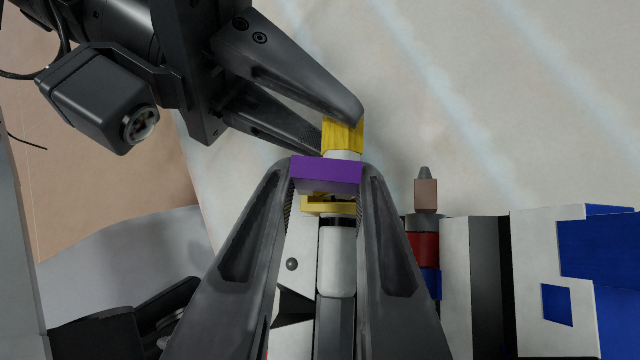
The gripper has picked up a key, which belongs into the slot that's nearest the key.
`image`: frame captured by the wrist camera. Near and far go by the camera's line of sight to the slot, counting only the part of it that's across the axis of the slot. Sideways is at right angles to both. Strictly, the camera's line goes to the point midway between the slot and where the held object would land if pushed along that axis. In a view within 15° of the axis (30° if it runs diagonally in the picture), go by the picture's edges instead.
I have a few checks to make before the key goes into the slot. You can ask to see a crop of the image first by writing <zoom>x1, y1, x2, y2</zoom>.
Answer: <zoom>230, 120, 390, 280</zoom>
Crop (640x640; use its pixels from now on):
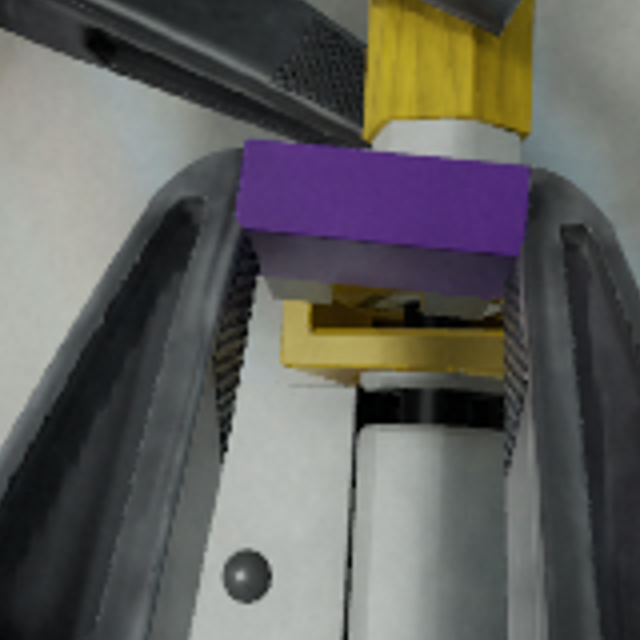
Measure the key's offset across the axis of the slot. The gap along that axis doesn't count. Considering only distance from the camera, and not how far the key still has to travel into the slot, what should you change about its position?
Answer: Move it closer to the camera
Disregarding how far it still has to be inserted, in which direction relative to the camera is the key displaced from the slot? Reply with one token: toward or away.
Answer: away
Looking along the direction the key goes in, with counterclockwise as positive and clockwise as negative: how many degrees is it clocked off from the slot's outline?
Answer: -2°
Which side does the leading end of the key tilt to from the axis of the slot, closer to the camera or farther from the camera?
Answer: farther
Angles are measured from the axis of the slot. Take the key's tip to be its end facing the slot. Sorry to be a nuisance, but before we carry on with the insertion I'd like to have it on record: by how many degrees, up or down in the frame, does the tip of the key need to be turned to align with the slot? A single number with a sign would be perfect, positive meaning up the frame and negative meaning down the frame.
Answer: +10°
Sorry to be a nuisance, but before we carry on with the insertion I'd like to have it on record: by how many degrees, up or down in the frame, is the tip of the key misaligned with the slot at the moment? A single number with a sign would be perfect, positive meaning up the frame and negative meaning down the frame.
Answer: -10°
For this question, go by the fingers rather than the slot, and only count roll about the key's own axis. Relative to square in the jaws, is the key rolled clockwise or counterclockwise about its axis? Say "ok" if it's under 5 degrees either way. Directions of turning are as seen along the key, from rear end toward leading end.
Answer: ok
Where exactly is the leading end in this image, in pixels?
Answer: (377, 298)
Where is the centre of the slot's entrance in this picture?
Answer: (408, 307)
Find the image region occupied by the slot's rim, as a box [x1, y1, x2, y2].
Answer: [309, 281, 513, 336]
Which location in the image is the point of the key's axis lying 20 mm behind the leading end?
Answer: (379, 258)
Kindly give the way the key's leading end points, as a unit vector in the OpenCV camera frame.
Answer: [0.00, 0.24, 0.97]
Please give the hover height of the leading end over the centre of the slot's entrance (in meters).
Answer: 0.0060
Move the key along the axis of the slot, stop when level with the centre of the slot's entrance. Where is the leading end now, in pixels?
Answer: (392, 306)
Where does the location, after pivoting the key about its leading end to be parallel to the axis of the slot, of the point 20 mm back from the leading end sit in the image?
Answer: (319, 267)
